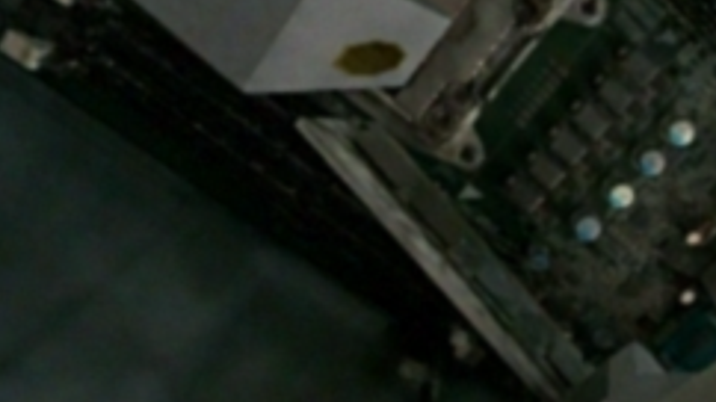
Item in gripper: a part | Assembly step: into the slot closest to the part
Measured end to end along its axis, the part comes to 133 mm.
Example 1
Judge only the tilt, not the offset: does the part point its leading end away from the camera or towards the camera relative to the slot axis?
away
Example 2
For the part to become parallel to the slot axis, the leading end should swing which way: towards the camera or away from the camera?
towards
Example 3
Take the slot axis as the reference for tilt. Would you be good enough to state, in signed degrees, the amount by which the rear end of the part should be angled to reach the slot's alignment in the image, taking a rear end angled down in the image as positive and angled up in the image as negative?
-8°
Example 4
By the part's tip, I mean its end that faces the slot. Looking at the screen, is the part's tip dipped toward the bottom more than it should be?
No
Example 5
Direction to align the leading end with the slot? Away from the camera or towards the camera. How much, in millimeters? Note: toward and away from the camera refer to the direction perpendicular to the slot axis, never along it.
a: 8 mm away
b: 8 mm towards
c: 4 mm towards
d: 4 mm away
a
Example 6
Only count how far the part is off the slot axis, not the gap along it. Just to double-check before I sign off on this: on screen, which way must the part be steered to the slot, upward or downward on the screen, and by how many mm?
Upward, 12 mm
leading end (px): (343, 123)
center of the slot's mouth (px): (375, 59)
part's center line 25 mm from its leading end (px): (442, 235)
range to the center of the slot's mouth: 12.9 cm
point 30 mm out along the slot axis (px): (502, 173)
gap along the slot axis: 4 mm
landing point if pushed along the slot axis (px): (322, 105)
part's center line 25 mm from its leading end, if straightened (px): (457, 221)
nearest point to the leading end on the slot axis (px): (394, 76)
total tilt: 9°
